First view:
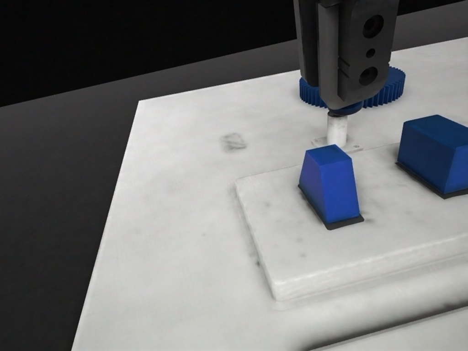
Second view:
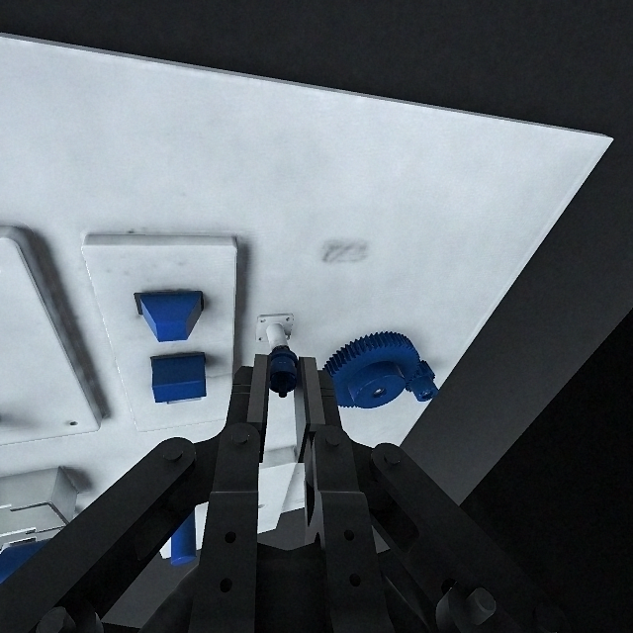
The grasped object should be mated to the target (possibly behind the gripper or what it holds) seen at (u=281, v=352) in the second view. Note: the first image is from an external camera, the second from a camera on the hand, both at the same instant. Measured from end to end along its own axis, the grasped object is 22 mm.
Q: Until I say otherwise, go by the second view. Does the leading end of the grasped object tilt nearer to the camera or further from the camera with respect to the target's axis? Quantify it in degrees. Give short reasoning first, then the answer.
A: If it were straight, the grasped object would be seen about 52° from end-on
It's seen about 41° from end-on
Its back end leans 52 - 41 = 11° nearer to the camera, so its leading end points further from the camera
So: further, 11°
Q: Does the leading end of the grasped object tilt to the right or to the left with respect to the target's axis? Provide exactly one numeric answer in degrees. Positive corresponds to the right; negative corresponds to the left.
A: +9
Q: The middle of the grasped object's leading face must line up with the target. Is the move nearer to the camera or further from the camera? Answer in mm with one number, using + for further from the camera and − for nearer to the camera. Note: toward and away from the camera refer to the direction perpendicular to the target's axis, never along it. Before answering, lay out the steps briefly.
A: The second view: leading end at (282, 360), target at (281, 352)
The first view: leading end at (344, 105), target at (337, 112)
Let g be the gap along the axis, d the offset away from the second view's camera, and s the offset to the right in the second view
s ≈ -0.6 mm
In the second view it looks 3.8 mm out along the axis: 0.78 g + 0.63 d = 3.8
In the first view it looks 2.8 mm across the axis (right is positive): 0.71 d - 0.7 s = 2.8
Solving: g = 2.2 mm, d = 3.4 mm
So: -3.4
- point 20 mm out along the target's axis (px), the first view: (339, 64)
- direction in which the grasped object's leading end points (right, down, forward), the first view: [0.24, 0.67, 0.70]
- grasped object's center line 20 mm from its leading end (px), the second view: (282, 391)
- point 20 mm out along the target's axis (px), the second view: (291, 387)
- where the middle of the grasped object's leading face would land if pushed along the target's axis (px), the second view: (281, 356)
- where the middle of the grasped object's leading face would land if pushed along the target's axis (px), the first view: (344, 110)
